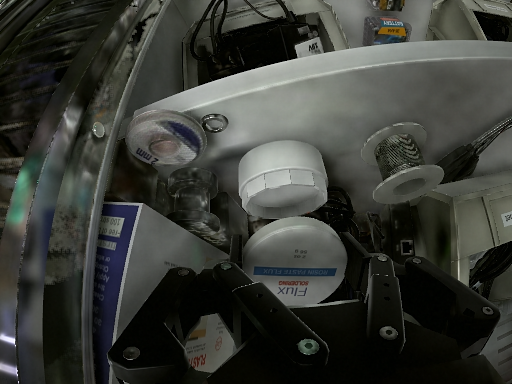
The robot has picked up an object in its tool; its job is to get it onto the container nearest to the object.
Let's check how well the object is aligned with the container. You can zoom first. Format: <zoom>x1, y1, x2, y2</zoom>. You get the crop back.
<zoom>200, 150, 400, 350</zoom>
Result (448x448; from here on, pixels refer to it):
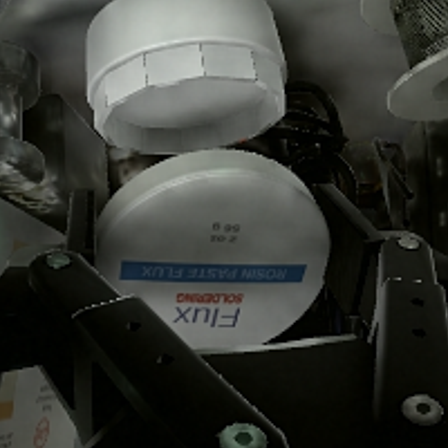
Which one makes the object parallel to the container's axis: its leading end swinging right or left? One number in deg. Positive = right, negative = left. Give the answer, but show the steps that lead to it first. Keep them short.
Leading end at (207,249)
10 mm back along its center line: (213,272)
If it were straight, that would be at (211,285)
The difference has a component of 3.5 px right
At about 3.79 px/mm, that's 3.5 / 3.79 = 0.9 mm
Its rear end leans asin(0.9 / 10) = 5° that way, so its leading end points left
So: 5
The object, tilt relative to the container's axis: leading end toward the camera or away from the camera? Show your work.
If it were straight, the object would be seen about 80° from end-on
It's seen about 38° from end-on
Its rear end leans 80 - 38 = 42° toward the camera, so its leading end points away from the camera
So: Away
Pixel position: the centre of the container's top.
(192,121)
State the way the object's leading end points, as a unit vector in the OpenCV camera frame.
[-0.04, -0.37, 0.93]
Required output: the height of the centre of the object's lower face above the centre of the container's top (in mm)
38.6 mm
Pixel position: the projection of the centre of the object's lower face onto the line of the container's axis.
(208,250)
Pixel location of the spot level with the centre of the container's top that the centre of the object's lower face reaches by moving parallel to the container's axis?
(191,121)
